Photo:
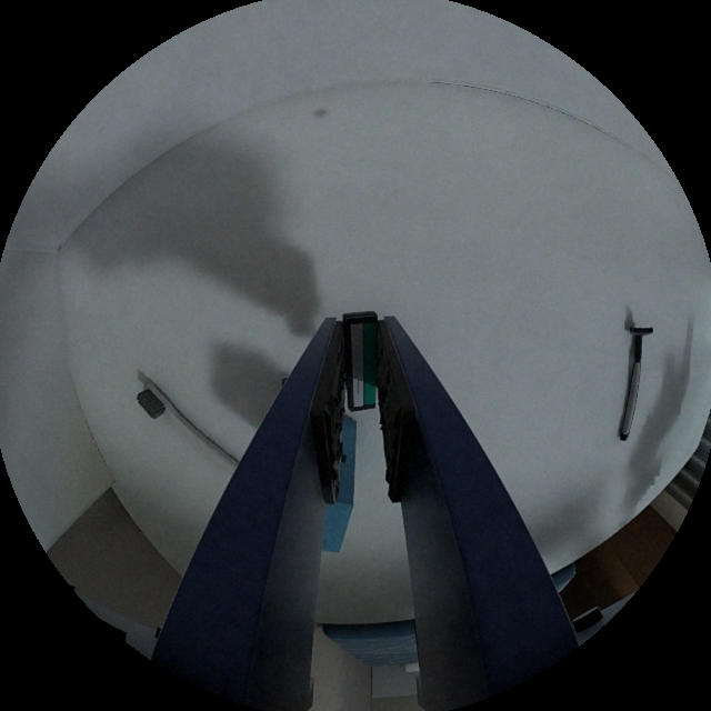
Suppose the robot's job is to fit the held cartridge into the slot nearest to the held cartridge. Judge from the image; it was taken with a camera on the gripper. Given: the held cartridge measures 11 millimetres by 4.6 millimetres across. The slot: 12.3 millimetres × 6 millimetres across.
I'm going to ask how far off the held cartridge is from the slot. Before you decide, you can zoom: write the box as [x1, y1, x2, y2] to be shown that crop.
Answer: [230, 320, 440, 530]
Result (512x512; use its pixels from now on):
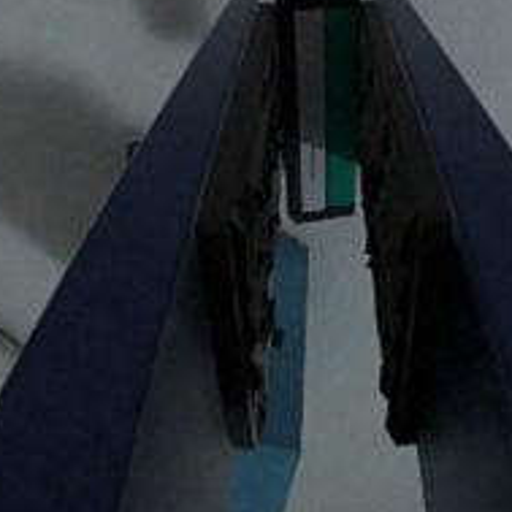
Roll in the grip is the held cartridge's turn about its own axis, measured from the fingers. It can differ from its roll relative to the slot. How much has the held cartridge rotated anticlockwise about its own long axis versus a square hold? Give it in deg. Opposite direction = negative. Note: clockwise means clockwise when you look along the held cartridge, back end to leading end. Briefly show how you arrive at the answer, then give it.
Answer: Across its leading end, its midline runs from [287, 217] to [354, 207]
Square in the fingers, that would run from [287, 213] to [355, 212]
So it's rolled about 12° anticlockwise
=> 12
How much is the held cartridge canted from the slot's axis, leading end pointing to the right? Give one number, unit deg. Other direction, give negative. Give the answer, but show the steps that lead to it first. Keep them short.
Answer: Leading end at [321, 212]
30 mm back along its center line: [318, 43]
If it were straight, that would be at [360, 29]
The difference has a component of 39.3 px to the left
At about 7.09 px/mm, that's 39.3 / 7.09 = 5.5 mm
Its back end leans asin(5.5 / 30) = 11° that way, so its leading end points to the right
=> 11
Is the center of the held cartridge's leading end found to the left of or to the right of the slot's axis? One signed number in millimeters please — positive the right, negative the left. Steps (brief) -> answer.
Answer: Leading end at [321, 212], slot at [249, 333]
Gap along the axis ≈ 24.4 mm
Pushed straight in, it lands at [293, 333]
Its miss has a component of 43.4 px to the right
Scale that way ≈ 5.73 px/mm
Offset = 43.4 / 5.73 = 7.6 mm
=> 7.6
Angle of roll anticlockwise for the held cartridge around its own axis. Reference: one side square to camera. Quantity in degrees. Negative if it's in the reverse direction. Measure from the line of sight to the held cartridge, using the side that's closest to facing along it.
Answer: 12
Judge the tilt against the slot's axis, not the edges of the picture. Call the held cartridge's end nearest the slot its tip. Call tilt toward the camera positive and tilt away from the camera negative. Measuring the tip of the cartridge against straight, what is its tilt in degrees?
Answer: -17°
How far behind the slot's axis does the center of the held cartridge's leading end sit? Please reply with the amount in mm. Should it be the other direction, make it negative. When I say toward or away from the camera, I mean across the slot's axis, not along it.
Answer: 2.7
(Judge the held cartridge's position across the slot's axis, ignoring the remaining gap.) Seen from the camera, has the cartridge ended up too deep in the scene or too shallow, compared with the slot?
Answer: Too deep
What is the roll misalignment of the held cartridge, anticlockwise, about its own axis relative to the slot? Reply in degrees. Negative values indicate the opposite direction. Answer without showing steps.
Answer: 14
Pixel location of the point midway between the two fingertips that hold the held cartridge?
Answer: [319, 84]
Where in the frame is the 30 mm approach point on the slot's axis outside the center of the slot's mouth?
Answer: [279, 177]
